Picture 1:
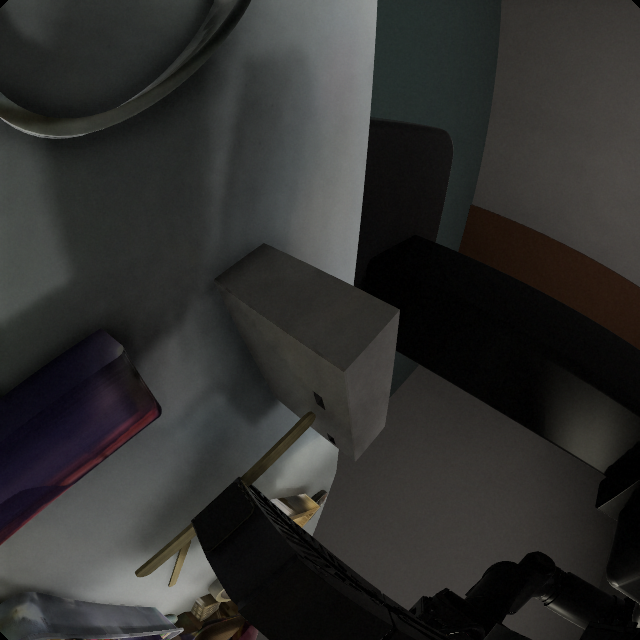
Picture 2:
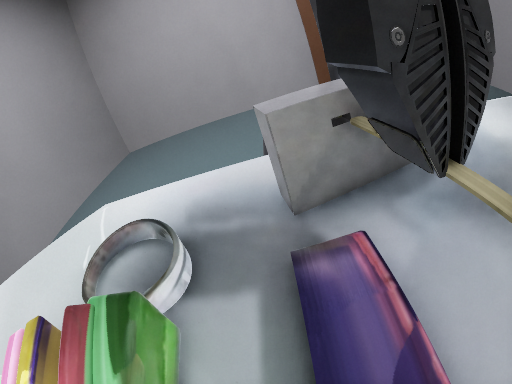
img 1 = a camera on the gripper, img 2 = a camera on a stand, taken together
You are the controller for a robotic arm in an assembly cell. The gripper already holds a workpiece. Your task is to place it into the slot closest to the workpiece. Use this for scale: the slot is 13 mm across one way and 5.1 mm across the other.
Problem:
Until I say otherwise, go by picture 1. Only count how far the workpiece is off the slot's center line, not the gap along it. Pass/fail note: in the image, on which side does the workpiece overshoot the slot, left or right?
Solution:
Right
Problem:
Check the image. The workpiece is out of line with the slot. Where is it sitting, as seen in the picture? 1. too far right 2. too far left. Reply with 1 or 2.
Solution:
1
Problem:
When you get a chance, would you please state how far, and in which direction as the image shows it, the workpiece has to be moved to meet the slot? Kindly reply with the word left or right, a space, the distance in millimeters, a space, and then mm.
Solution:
left 2.2 mm
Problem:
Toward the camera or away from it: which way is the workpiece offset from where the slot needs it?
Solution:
Away
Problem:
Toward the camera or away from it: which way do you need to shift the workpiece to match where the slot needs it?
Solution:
Toward
